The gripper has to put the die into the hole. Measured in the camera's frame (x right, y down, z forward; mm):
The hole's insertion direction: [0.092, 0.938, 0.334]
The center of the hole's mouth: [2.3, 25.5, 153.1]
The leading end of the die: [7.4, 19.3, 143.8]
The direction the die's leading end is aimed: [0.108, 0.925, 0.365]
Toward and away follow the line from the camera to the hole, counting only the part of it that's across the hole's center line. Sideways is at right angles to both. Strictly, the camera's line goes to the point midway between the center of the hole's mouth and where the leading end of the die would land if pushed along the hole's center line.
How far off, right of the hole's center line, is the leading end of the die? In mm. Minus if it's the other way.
6

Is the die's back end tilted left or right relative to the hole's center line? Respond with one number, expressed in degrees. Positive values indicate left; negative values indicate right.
1

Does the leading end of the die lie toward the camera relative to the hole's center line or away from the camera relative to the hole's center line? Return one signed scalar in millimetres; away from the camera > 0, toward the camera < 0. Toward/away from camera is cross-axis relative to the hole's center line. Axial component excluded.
-7

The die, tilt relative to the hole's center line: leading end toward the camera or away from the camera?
Away
